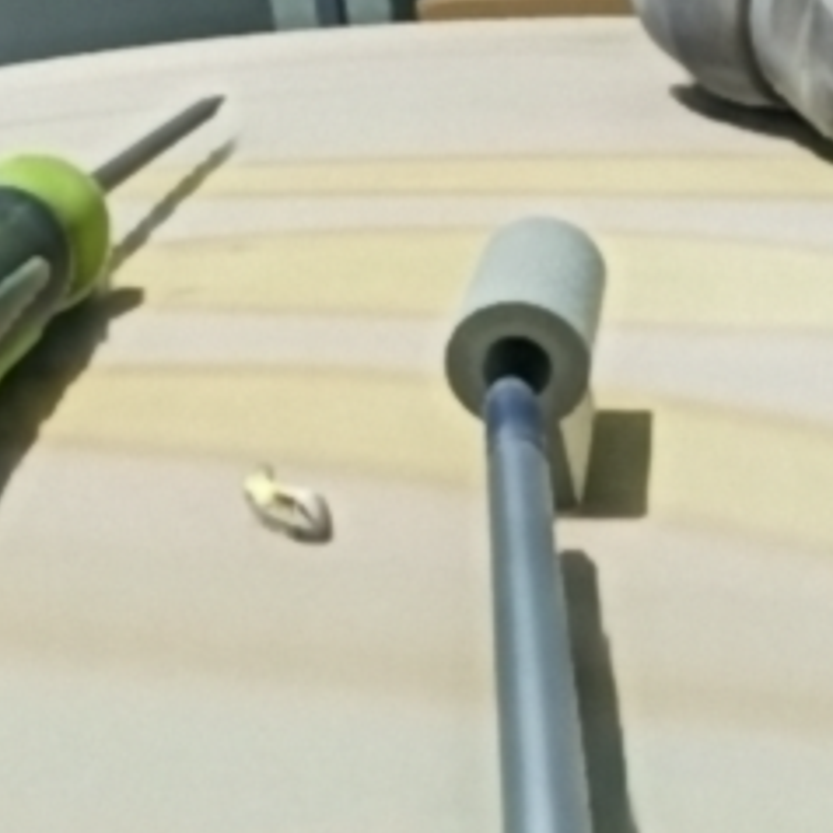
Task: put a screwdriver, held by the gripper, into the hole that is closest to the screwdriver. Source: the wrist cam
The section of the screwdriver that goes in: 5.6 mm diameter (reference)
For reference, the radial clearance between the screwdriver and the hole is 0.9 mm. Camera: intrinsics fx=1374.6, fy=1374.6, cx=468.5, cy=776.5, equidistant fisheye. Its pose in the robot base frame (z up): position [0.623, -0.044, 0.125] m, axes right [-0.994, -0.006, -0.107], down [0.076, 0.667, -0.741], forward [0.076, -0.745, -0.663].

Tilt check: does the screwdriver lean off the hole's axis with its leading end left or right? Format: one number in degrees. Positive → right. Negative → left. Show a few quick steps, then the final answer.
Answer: Leading end at (509, 393)
50 mm back along its center line: (536, 716)
If it were straight, that would be at (417, 720)
The difference has a component of 112.9 px right
At about 14.6 px/mm, that's 112.9 / 14.6 = 7.7 mm
Its back end leans asin(7.7 / 50) = 9° that way, so its leading end points left
Answer: -9

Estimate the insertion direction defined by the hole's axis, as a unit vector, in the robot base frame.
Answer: [-0.15, -0.99, 0.00]

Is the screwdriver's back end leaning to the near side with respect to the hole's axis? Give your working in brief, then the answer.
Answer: If it were straight, the screwdriver would be seen about 28° from end-on
It's seen about 26° from end-on
Its back end leans 28 - 26 = 2° to the near side, so its leading end points to the far side
Answer: Yes

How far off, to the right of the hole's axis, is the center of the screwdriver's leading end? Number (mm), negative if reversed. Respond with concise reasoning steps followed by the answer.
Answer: Leading end at (509, 393), hole at (516, 368)
Gap along the axis ≈ 5.8 mm
Pushed straight in, it lands at (516, 368)
Its miss has a component of 0.4 px right
Scale that way ≈ 9.87 px/mm
Offset = 0.4 / 9.87 = 0.0 mm
Answer: 0.0

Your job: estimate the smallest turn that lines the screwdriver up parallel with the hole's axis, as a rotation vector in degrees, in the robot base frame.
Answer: [0, 0, -9]

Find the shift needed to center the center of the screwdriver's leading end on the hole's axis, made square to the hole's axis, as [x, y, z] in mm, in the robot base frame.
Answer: [0.0, 0.0, 0.0]
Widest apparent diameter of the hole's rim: 72 px
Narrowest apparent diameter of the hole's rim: 63 px
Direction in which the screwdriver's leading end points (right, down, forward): [-0.01, -0.67, 0.74]
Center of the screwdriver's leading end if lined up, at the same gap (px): (509, 393)
